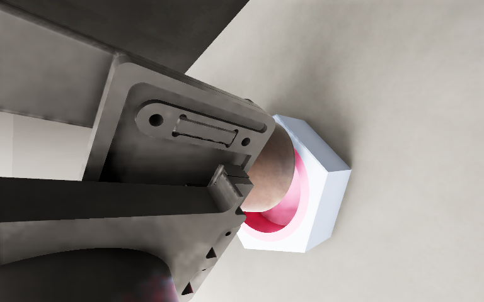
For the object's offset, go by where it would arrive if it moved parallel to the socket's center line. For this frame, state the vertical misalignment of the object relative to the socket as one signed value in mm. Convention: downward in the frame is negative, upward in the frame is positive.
+18.5 mm
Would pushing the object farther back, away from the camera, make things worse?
No
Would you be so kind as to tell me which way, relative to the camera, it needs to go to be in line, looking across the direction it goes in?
Away from the camera
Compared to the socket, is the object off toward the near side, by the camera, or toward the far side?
Toward the near side, 8.6 mm.
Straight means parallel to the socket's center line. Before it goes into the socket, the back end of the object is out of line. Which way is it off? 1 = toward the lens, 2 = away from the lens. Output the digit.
2
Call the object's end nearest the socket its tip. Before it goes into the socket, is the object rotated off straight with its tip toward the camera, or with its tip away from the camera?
It's rotated with its tip toward the camera.
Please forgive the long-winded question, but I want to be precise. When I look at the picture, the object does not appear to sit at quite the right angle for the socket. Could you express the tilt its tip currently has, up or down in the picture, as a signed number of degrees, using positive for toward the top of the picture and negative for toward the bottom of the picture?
-8.6°
